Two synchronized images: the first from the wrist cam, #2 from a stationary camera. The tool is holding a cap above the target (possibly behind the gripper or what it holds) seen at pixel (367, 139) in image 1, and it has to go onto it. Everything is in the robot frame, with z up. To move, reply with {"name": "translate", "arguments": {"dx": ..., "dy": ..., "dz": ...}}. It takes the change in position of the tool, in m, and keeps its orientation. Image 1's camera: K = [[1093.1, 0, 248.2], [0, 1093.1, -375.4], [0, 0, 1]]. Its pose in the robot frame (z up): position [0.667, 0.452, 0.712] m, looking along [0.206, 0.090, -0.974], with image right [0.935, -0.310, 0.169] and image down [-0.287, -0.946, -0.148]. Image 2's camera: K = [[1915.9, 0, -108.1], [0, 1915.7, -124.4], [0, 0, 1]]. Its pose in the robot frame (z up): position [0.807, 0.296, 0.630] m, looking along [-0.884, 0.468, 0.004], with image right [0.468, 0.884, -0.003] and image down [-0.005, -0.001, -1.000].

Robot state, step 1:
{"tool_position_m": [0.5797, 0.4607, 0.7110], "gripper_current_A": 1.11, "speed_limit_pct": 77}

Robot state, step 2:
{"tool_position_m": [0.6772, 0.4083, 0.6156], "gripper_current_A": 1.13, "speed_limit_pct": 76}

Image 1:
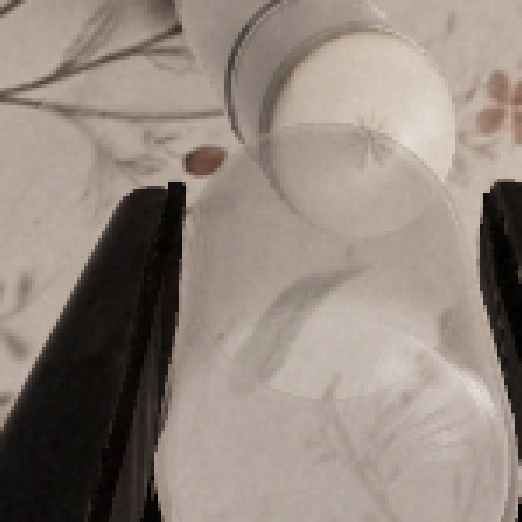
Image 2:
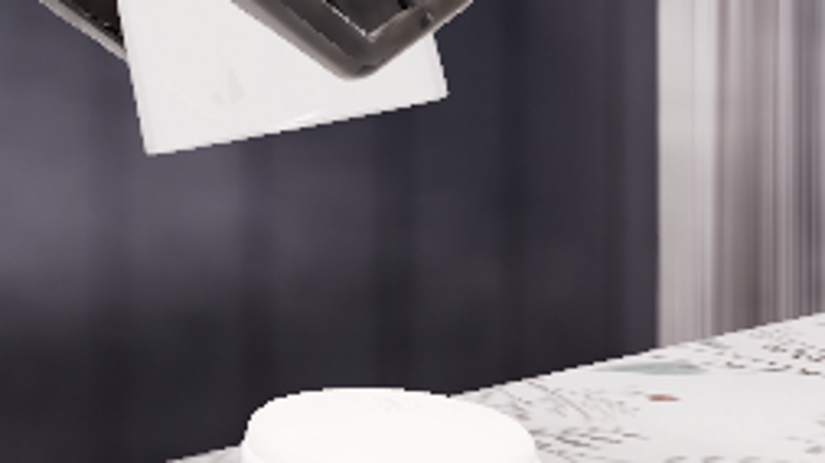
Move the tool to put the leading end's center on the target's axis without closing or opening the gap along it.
{"name": "translate", "arguments": {"dx": 0.0108, "dy": 0.0005, "dz": 0.0000}}
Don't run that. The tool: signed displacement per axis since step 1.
[0.0975, -0.0524, -0.0954]
